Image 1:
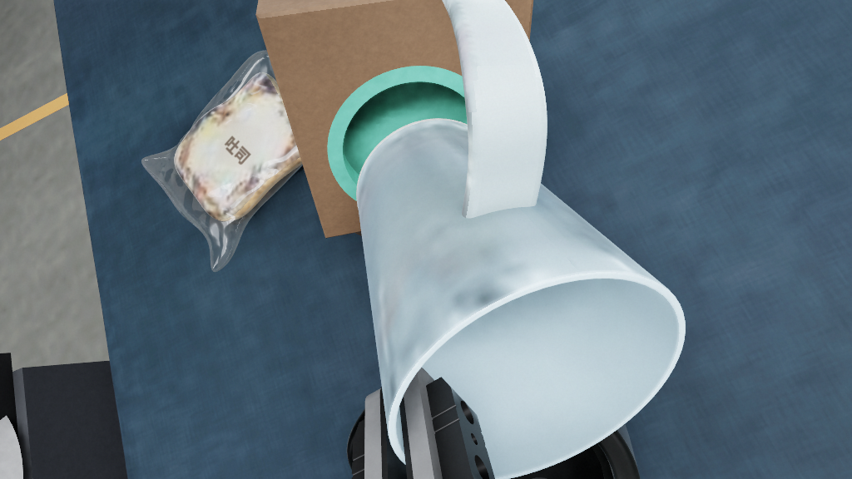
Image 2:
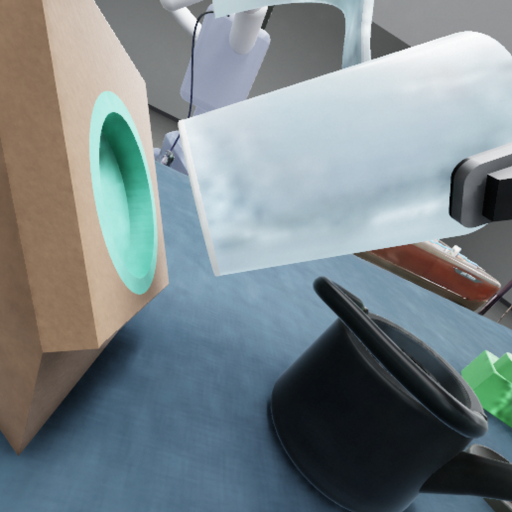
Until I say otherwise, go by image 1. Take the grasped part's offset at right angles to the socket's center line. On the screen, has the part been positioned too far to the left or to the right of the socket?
It has been positioned too far to the right.
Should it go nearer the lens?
Yes
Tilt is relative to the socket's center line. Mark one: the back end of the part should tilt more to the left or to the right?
left
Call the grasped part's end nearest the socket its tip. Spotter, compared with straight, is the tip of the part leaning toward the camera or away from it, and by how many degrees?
Away from the camera, 7°
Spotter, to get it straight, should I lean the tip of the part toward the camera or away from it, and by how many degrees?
Toward the camera, 7°
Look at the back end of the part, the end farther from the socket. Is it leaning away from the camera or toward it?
Toward it
